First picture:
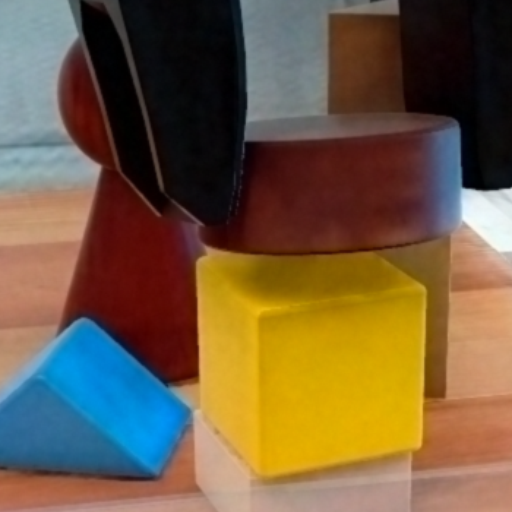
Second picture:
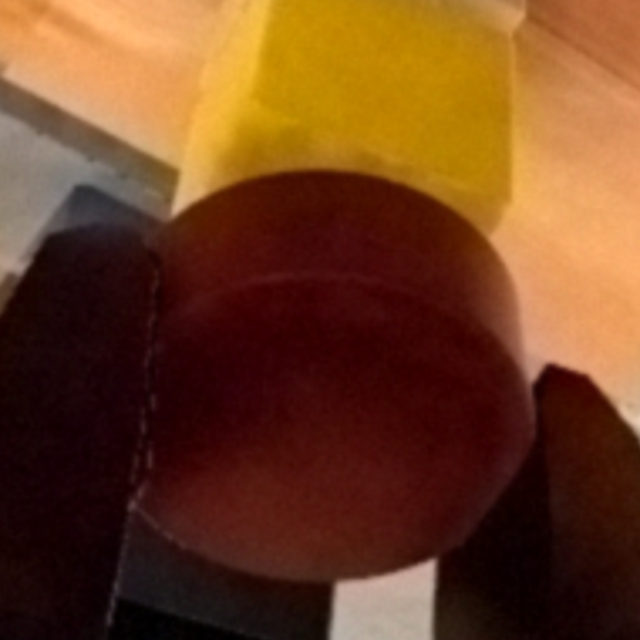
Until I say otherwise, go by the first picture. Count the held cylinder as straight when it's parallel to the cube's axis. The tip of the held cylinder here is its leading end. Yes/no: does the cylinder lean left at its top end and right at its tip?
yes
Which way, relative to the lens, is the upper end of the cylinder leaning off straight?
Away from the lens
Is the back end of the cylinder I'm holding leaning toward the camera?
No.
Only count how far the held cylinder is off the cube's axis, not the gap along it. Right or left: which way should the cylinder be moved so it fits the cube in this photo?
left
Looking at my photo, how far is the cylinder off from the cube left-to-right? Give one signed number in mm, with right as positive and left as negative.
+3.4 mm
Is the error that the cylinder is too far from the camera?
No
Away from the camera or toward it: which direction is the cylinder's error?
Toward the camera.
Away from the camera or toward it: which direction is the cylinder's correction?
Away from the camera.
